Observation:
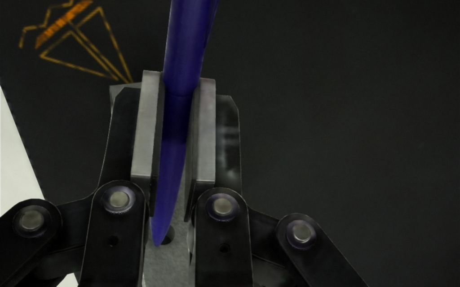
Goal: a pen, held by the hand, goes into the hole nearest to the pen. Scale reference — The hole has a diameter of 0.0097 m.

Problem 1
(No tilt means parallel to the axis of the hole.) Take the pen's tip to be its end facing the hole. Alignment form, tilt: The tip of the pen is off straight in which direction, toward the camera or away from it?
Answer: The tip is off straight by 14° toward the camera.

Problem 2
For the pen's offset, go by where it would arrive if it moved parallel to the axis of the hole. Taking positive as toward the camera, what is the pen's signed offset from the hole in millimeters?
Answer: +5.8 mm

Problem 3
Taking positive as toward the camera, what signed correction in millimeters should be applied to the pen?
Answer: -5.8 mm

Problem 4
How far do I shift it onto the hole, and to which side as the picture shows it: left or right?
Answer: 1.9 mm to the right

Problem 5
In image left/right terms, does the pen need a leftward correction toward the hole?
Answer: No
